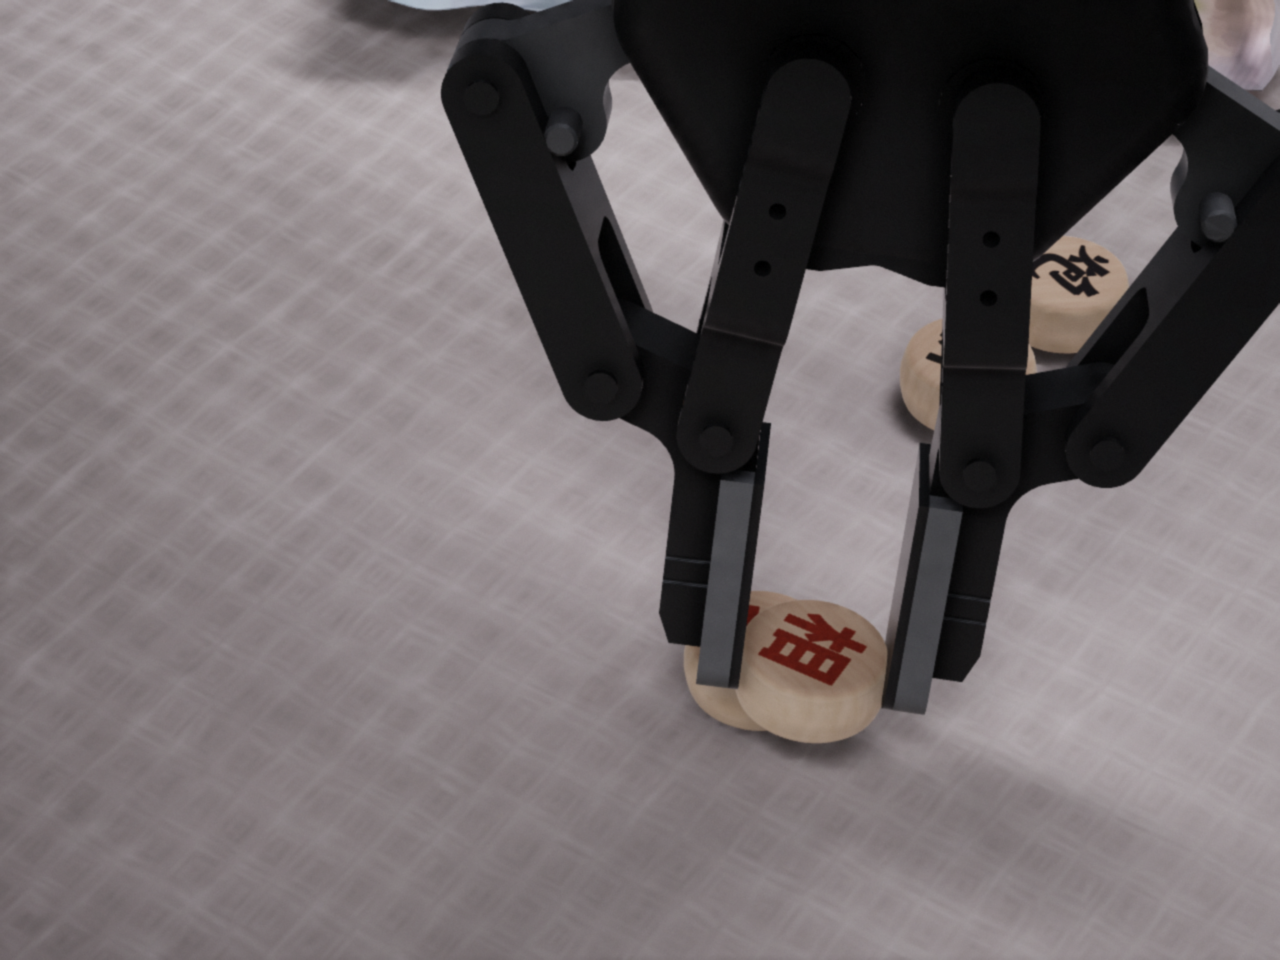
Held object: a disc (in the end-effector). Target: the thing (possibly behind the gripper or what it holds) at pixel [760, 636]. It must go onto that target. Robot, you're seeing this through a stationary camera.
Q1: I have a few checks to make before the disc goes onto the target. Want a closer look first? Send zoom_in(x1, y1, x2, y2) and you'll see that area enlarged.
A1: zoom_in(560, 540, 980, 960)
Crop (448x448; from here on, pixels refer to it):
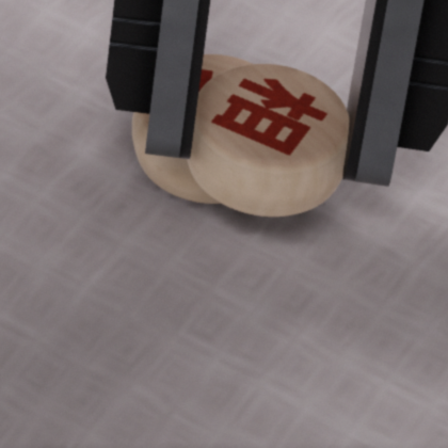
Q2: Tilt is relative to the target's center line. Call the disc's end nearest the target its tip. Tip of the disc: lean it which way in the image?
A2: Right
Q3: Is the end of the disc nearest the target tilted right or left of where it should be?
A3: left
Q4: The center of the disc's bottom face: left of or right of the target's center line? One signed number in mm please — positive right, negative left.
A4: 8
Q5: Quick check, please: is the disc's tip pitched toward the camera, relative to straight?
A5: Yes
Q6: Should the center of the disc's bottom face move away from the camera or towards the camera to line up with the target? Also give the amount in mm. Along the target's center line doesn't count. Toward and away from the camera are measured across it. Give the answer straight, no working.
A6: 15 mm away
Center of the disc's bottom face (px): [263, 165]
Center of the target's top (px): [214, 103]
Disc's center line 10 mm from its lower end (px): [271, 116]
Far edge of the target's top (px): [218, 50]
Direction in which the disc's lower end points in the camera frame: [-0.08, 0.77, 0.64]
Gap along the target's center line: 3 mm
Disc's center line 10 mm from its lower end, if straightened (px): [268, 118]
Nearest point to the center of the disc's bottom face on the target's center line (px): [215, 90]
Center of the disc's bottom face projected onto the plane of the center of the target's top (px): [262, 178]
